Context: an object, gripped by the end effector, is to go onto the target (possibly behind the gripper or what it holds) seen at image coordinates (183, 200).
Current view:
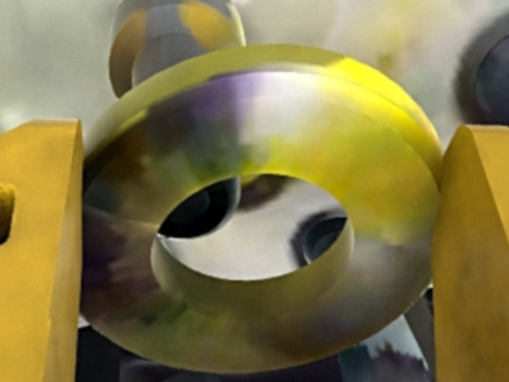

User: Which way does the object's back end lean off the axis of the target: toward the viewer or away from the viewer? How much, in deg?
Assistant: 5.0 degrees away

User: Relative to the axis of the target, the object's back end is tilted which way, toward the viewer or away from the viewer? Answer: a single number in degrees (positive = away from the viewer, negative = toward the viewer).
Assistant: 5.0

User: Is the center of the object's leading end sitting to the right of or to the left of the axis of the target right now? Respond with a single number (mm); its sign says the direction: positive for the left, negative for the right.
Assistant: -5.8

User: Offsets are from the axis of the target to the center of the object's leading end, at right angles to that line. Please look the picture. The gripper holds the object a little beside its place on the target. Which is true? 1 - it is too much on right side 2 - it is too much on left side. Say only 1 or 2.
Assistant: 1

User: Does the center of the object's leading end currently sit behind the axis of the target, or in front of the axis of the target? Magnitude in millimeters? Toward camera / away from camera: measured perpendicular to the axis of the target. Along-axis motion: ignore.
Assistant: 1.8 mm in front

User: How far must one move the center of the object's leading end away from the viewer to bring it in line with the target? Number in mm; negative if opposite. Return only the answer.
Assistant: 1.8

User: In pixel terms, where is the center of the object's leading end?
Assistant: [246, 207]

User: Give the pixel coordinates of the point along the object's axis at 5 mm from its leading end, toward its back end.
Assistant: [249, 245]

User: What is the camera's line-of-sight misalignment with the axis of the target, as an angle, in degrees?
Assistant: 36.6

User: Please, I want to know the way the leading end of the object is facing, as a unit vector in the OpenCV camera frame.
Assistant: [-0.03, -0.68, 0.74]

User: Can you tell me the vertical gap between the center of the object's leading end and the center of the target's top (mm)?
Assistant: 4.1

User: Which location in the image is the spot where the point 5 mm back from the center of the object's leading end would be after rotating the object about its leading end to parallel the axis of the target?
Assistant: [250, 242]

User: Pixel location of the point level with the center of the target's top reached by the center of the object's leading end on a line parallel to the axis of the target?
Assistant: [244, 181]
